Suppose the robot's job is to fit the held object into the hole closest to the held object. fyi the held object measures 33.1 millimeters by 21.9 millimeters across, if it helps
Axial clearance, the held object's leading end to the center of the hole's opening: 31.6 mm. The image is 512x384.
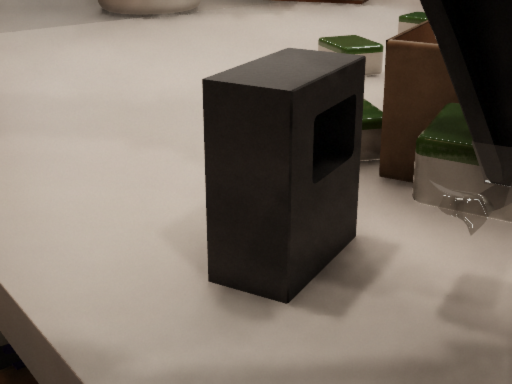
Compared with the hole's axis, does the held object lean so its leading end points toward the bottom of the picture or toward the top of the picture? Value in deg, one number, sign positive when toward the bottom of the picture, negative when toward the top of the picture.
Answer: -0.8
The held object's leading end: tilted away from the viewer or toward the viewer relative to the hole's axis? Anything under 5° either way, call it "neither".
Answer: neither
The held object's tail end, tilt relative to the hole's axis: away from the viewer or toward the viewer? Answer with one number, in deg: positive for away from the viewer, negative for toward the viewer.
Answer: 1.0
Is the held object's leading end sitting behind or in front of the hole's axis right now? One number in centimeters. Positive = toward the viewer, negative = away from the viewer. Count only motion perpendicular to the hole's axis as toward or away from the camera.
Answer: 0.2
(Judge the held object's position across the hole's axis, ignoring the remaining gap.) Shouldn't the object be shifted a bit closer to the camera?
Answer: No
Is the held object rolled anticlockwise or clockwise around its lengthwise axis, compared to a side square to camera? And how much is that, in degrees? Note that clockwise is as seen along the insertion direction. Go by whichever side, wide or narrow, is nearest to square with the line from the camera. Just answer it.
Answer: 25.0° anticlockwise
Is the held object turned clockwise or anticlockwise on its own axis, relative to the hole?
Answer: anticlockwise
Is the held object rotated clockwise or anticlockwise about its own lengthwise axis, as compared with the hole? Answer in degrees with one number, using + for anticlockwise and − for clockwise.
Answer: 5.8
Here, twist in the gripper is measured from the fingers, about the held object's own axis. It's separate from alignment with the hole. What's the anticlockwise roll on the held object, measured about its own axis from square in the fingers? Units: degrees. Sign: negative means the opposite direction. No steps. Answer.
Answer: 6.7
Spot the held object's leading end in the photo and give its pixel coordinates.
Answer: (428, 149)
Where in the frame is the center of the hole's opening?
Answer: (335, 137)
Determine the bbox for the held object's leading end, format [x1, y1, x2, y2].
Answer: [409, 100, 445, 202]
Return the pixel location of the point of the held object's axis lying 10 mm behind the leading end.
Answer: (460, 155)
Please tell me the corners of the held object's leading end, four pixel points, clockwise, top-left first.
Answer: (445, 100), (440, 160), (409, 202), (414, 137)
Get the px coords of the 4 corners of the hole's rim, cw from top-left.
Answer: (314, 117), (356, 92), (353, 155), (312, 186)
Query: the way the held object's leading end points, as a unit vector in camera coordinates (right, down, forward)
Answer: [-0.88, -0.20, 0.44]
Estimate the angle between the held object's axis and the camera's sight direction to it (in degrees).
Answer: 76.3
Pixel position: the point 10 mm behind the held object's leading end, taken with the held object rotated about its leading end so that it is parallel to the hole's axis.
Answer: (460, 155)
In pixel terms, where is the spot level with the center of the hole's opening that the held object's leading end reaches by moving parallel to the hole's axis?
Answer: (333, 134)
